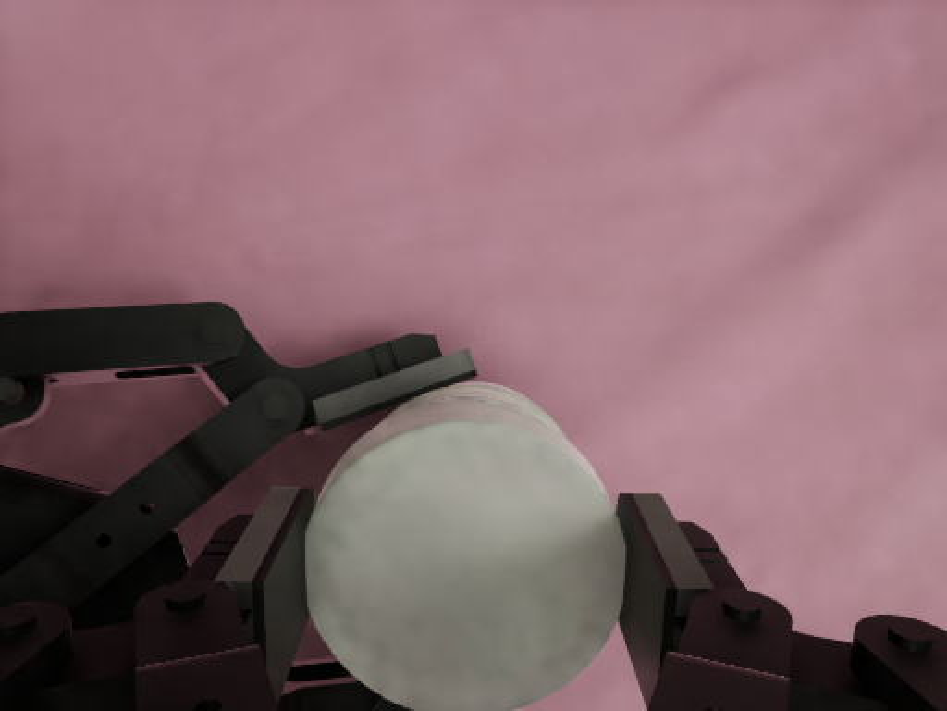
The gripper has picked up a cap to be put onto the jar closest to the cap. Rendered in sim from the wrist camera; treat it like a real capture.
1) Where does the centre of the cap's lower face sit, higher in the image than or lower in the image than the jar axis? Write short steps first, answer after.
Leading end at (463, 542), jar at (464, 514)
Gap along the axis ≈ 8.3 mm
Pushed straight on, it lands at (463, 533)
Its miss has a component of 18.9 px toward the bottom of the picture
Scale that way ≈ 5.26 px/mm
Offset = 18.9 / 5.26 = 3.6 mm
So: lower
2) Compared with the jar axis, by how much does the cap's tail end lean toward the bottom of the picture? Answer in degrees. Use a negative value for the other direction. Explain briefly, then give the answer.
Leading end at (463, 542)
10 mm back along its center line: (462, 568)
If it were straight, that would be at (463, 554)
The difference has a component of 14.4 px toward the bottom of the picture
At about 5.9 px/mm, that's 14.4 / 5.9 = 2.4 mm
Its tail end leans asin(2.4 / 10) = 14° that way, so its leading end points toward the top of the picture
So: 14
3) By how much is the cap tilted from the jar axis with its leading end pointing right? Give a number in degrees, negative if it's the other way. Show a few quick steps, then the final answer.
Leading end at (463, 542)
10 mm back along its center line: (462, 568)
If it were straight, that would be at (463, 554)
The difference has a component of 1.2 px left
At about 5.89 px/mm, that's 1.2 / 5.89 = 0.2 mm
Its tail end leans asin(0.2 / 10) = 1° that way, so its leading end points right
So: 1
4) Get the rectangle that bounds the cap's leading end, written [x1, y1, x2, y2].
[313, 397, 613, 675]
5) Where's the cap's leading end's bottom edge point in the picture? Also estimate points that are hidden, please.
(464, 675)
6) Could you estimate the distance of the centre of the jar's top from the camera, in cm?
16.9 cm
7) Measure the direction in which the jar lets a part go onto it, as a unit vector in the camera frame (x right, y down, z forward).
[-0.01, 0.00, 1.00]
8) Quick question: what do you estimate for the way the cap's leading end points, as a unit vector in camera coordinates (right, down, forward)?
[0.01, -0.24, 0.97]
